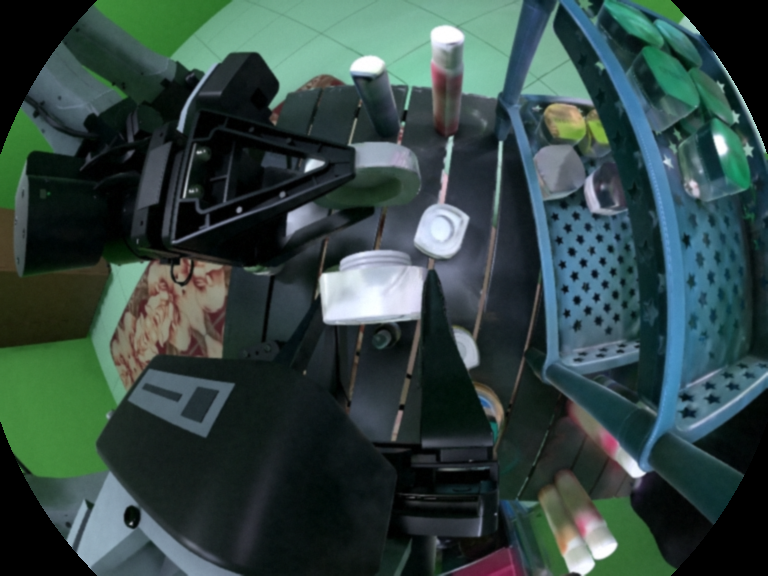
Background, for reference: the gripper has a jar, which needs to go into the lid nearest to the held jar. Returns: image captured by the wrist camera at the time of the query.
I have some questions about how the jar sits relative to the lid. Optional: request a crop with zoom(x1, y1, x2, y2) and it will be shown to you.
zoom(230, 120, 480, 370)
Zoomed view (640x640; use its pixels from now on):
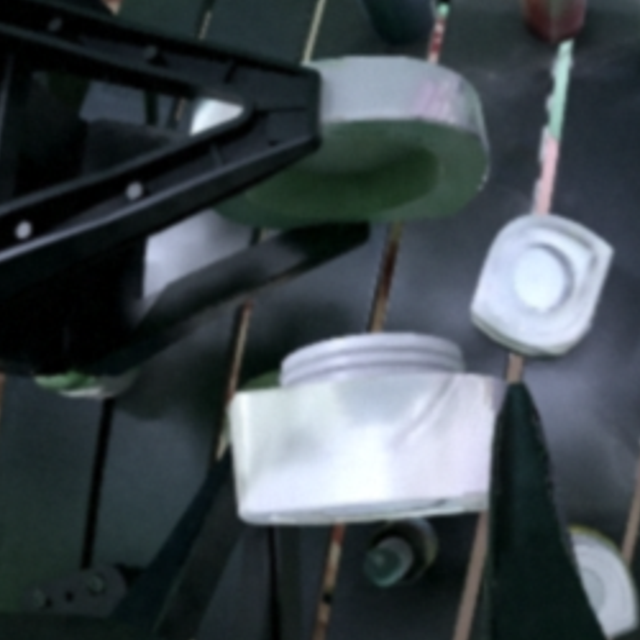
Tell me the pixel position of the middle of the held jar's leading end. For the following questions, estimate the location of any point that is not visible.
(371, 362)
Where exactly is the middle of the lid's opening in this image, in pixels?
(343, 182)
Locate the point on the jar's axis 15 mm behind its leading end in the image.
(377, 436)
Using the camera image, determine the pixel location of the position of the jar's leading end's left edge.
(282, 369)
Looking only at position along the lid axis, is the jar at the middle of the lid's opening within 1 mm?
no
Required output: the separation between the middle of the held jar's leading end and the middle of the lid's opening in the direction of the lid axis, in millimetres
32.6 mm
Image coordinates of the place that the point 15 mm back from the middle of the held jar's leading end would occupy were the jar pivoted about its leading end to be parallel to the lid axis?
(378, 437)
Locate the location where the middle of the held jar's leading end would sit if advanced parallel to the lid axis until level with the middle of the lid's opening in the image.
(358, 208)
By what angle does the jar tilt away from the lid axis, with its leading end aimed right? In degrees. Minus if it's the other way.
0
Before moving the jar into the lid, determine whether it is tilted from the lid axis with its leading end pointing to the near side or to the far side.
far side
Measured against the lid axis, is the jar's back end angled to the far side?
no
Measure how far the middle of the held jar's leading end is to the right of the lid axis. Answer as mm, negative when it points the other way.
2.6
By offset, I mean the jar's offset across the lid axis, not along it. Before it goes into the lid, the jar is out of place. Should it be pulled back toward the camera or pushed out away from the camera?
Pulled back
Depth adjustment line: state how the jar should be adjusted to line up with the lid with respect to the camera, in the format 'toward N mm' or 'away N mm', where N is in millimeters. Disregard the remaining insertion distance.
toward 14.1 mm
